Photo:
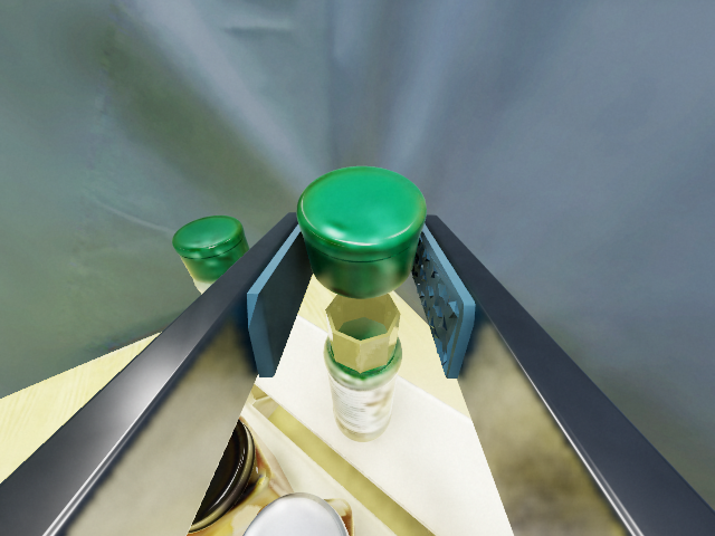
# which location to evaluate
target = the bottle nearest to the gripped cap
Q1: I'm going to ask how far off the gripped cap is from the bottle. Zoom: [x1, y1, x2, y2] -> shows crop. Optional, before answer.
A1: [190, 110, 450, 370]
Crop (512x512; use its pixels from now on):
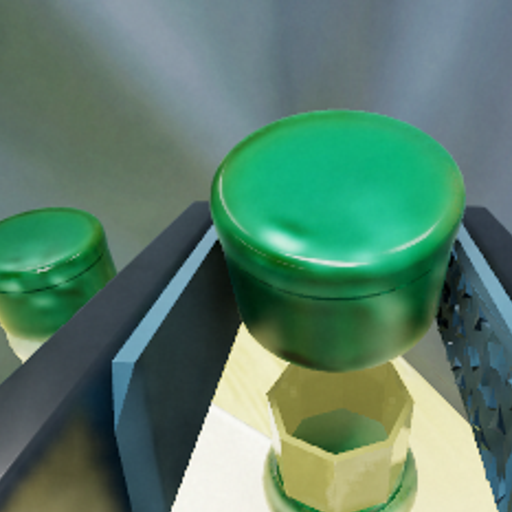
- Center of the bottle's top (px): [339, 397]
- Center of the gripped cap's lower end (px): [337, 287]
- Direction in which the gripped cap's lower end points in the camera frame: [0.02, 0.62, 0.79]
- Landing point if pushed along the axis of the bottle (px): [338, 382]

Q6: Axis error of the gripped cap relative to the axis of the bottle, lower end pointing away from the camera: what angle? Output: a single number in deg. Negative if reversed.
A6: 11

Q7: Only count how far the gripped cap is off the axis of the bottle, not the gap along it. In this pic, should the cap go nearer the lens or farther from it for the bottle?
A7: Nearer
